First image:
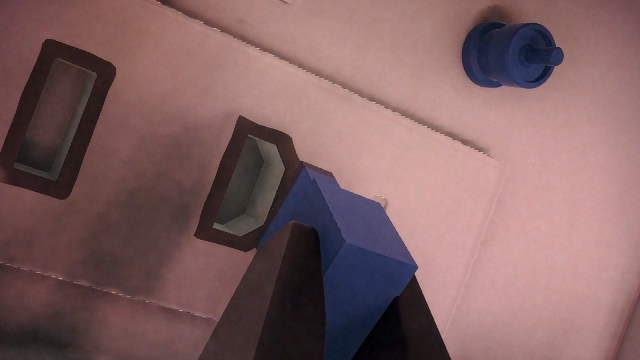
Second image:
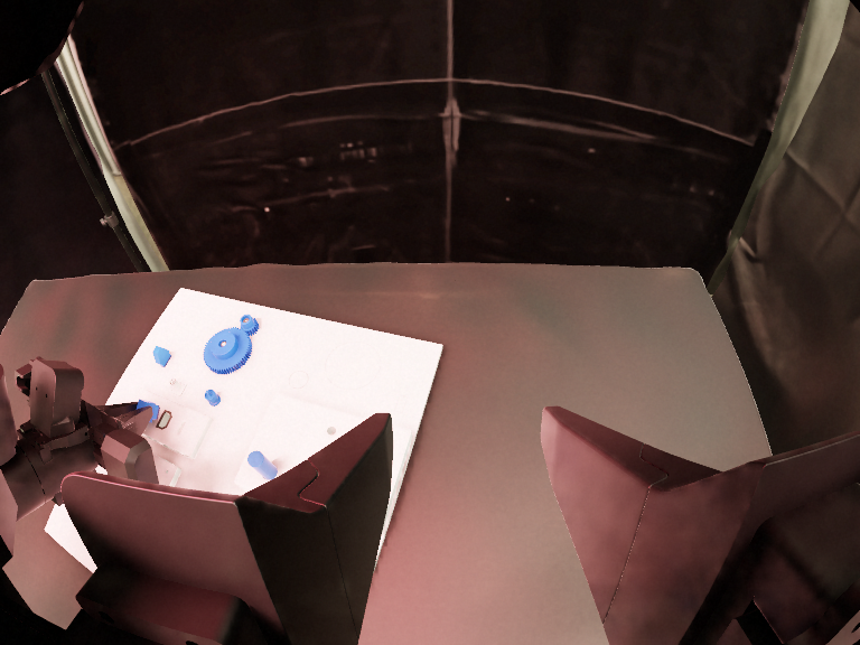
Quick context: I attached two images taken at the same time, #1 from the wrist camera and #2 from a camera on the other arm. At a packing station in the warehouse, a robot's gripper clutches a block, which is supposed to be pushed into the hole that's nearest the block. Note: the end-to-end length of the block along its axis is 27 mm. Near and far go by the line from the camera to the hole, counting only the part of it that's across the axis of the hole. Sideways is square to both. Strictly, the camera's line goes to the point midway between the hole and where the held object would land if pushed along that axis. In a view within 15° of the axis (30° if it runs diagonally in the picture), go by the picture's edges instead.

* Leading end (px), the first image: [297, 209]
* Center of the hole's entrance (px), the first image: [253, 189]
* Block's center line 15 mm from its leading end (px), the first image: [320, 262]
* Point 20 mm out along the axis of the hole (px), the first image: [297, 209]
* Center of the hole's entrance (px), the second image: [164, 420]
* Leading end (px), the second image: [156, 412]
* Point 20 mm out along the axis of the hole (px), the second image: [155, 411]
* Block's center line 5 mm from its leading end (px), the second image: [153, 412]
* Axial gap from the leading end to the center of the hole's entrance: 18.8 mm
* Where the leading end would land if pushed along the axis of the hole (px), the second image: [165, 420]
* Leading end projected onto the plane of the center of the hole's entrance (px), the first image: [256, 190]
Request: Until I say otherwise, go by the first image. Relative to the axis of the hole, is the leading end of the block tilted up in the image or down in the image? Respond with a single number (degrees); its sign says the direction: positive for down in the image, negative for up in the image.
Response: -22.8
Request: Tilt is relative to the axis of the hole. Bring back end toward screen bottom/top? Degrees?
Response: Toward screen top, 22.8°
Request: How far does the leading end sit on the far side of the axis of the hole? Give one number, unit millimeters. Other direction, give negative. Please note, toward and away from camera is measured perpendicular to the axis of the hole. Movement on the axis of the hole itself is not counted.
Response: +0.6
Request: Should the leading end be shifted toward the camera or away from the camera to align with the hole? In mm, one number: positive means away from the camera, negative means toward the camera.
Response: -0.6
